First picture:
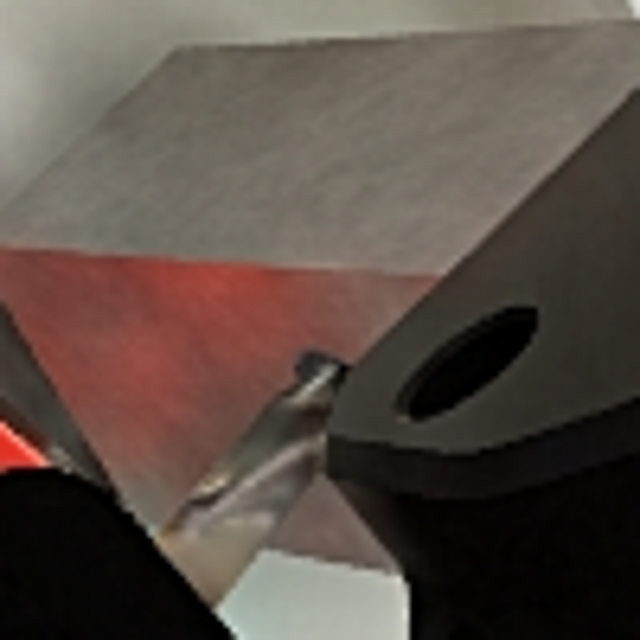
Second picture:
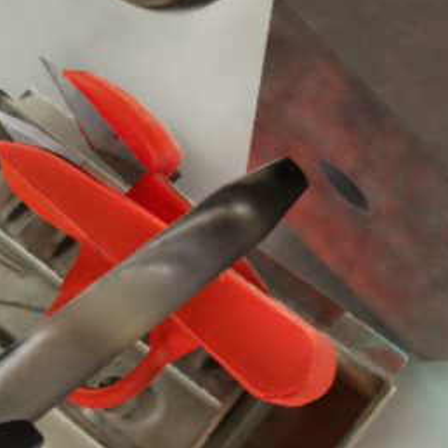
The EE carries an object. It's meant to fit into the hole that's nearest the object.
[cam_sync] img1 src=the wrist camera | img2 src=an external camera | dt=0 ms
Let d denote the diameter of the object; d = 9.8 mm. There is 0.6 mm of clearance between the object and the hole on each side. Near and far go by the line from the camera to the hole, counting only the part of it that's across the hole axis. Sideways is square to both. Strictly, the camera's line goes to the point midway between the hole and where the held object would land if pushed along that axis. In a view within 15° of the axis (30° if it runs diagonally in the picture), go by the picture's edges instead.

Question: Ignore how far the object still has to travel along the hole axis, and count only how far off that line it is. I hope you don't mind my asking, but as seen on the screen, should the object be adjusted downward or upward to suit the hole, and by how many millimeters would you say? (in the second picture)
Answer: Downward, 7 mm
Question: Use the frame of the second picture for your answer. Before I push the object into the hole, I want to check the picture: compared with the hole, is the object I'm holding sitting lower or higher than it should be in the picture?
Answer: higher
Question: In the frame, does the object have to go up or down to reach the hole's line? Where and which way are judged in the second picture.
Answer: It has to go down in the frame.
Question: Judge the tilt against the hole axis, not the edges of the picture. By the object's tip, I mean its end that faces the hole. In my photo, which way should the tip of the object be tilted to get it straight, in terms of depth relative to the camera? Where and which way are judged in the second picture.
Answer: Toward the camera
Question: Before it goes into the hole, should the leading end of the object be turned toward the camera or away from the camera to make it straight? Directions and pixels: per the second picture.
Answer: toward
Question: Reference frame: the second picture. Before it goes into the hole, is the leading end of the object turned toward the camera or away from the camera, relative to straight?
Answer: away
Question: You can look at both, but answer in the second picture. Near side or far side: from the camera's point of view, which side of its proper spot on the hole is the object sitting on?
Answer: Near side
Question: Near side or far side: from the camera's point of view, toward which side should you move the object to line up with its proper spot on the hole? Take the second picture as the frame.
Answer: Far side
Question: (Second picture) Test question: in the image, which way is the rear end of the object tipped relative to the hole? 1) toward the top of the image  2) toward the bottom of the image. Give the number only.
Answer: 1
